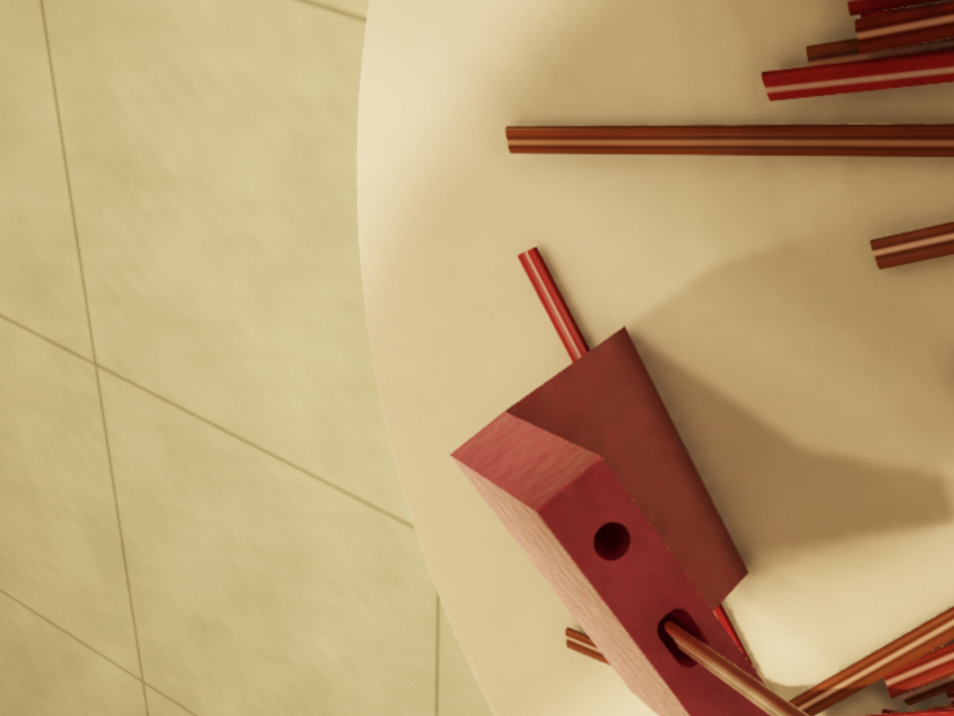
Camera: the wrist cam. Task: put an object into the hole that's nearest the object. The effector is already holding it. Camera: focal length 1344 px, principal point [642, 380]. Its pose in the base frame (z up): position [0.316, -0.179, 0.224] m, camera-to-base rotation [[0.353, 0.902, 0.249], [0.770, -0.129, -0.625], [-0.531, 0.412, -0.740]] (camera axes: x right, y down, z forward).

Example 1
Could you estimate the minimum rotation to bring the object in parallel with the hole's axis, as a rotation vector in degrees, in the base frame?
[-3, 3, -5]
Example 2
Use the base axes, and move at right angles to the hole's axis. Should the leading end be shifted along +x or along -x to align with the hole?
+x
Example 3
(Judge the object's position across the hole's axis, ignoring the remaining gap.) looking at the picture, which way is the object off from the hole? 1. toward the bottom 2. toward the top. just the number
2
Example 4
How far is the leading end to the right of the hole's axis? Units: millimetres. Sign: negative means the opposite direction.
-4.4
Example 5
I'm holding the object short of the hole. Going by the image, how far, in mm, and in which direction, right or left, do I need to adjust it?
4.4 mm, right
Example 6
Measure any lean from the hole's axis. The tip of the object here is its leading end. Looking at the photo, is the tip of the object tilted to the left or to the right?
To the right.
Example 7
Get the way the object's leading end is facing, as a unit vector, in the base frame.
[0.10, -0.82, -0.57]
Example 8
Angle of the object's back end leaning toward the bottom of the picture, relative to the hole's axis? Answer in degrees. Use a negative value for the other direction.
-4
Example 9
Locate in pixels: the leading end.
[677, 636]
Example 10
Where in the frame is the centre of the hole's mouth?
[683, 638]
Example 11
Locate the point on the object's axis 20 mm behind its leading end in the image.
[720, 666]
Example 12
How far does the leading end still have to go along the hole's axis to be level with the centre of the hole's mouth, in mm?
7.4 mm
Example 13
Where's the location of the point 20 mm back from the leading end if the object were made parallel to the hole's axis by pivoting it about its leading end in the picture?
[731, 674]
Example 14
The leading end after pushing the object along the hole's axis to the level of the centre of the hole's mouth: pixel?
[659, 623]
